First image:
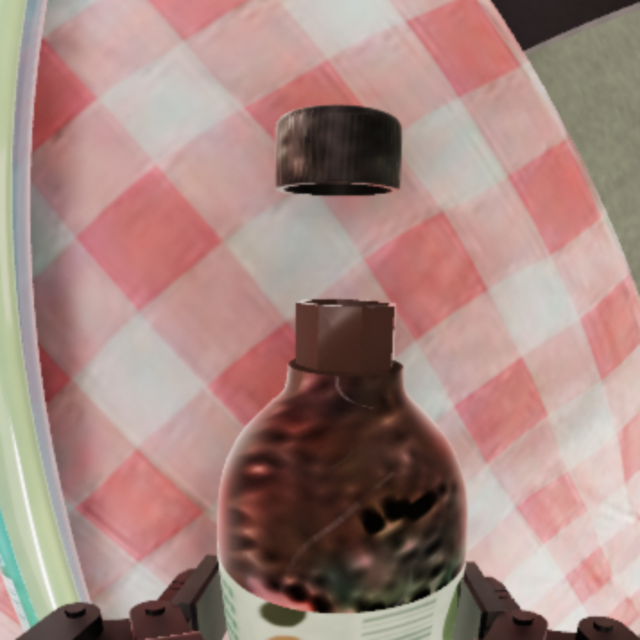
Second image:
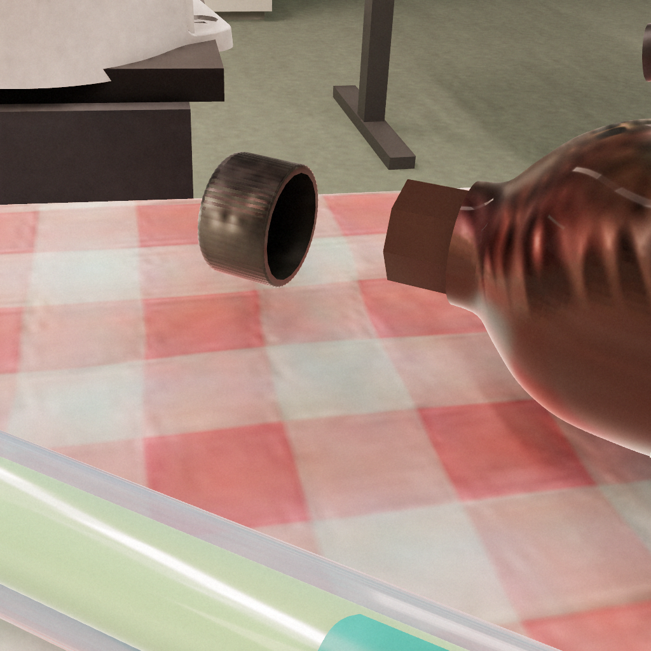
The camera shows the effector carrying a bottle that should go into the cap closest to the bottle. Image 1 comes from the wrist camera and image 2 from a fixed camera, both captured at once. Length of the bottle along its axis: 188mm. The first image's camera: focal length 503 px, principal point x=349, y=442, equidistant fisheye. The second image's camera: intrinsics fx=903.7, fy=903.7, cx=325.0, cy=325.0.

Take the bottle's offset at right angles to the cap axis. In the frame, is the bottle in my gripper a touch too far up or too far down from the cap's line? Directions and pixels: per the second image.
up

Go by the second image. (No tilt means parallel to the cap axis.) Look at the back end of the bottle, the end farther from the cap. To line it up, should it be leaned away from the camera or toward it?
Away

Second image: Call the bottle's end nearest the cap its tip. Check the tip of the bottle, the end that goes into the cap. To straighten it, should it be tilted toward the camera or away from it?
Toward the camera

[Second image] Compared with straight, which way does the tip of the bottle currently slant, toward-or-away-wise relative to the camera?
Away from the camera

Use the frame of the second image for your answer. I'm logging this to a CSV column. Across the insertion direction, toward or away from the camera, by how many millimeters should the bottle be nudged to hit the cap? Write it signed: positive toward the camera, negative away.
-1.0

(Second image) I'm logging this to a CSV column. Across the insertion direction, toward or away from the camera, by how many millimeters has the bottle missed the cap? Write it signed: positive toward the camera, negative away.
1.0

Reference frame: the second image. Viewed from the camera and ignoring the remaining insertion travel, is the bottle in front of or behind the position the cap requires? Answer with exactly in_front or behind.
in_front
